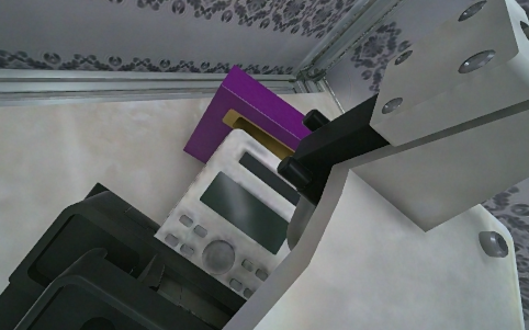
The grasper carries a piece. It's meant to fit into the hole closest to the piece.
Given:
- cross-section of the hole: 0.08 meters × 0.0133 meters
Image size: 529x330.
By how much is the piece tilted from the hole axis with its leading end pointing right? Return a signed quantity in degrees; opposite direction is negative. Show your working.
Leading end at (279,161)
50 mm back along its center line: (237,222)
If it were straight, that would be at (258,229)
The difference has a component of 22.5 px left
At about 1.68 px/mm, that's 22.5 / 1.68 = 13.4 mm
Its rear end leans asin(13.4 / 50) = 16° that way, so its leading end points right
Answer: 16
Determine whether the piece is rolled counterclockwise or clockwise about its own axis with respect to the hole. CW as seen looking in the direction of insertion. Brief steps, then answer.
Across its leading end, its midline runs from (237,128) to (319,192)
Matched to the hole, that would run from (238,128) to (317,192)
So it's rolled about 2° counterclockwise
Answer: counterclockwise
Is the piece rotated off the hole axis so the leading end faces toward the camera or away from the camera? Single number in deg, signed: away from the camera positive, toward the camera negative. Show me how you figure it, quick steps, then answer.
If it were straight, the piece would be seen about 53° from end-on
It's seen about 71° from end-on
Its rear end leans 71 - 53 = 18° away from the camera, so its leading end points toward the camera
Answer: -18
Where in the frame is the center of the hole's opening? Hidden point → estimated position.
(282,152)
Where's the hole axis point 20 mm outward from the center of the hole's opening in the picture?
(275,174)
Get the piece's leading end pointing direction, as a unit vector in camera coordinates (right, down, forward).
[0.58, -0.79, 0.20]
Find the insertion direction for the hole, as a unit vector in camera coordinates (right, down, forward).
[0.37, -0.75, 0.55]
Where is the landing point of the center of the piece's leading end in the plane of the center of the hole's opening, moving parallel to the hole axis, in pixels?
(282,152)
